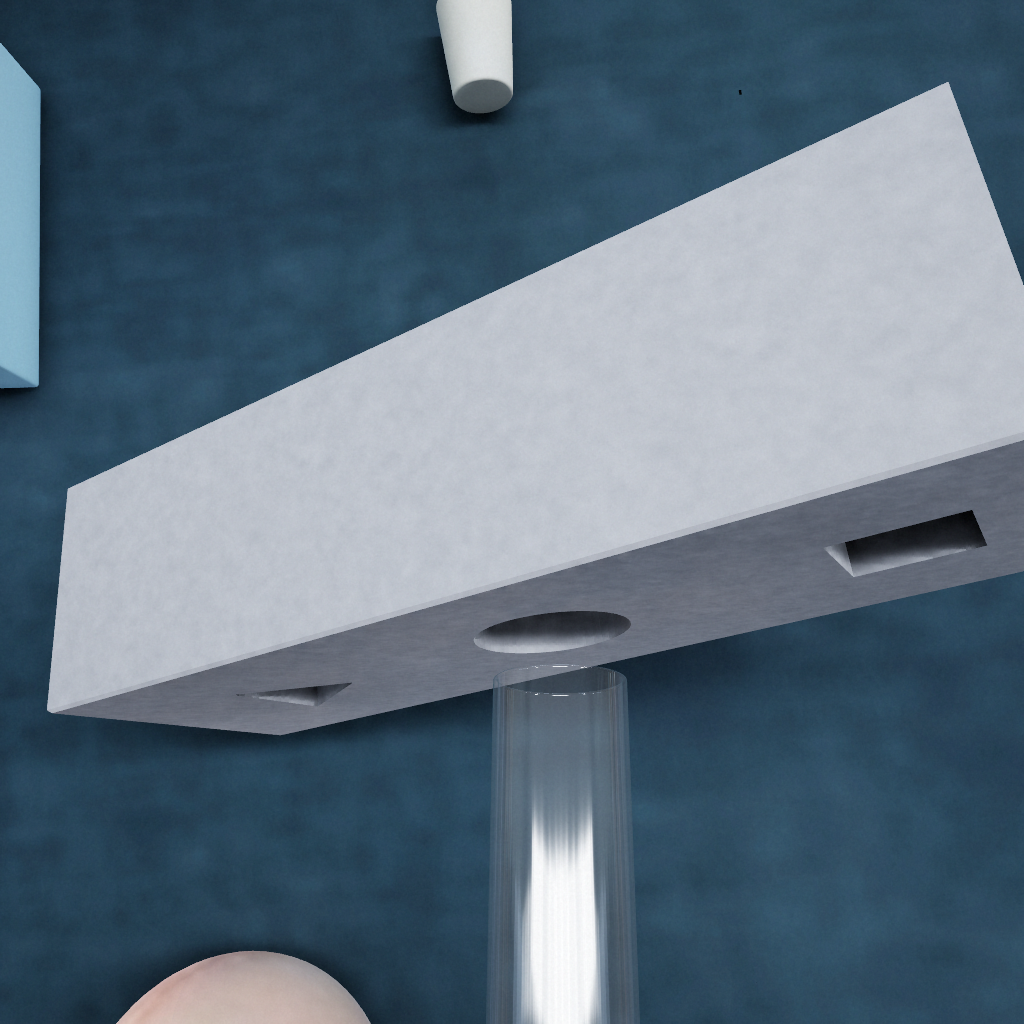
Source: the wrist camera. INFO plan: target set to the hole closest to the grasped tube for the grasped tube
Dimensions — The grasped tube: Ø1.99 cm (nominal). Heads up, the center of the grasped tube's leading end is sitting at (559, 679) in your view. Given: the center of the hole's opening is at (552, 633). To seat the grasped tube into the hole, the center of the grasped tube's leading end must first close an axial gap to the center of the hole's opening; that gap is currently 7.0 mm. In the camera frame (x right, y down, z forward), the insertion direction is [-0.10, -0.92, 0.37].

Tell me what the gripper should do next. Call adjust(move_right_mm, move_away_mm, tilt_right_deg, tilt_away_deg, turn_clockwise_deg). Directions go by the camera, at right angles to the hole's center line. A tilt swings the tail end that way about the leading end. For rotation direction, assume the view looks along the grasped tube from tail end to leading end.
adjust(-0.3, -0.4, 6, 2, 0)

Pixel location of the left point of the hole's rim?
(474, 642)

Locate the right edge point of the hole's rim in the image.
(630, 624)

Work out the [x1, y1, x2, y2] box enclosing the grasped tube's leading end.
[493, 663, 626, 693]

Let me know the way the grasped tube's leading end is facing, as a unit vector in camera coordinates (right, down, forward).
[0.01, -0.92, 0.40]

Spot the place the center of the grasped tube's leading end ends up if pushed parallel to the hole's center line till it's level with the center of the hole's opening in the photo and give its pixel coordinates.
(554, 634)
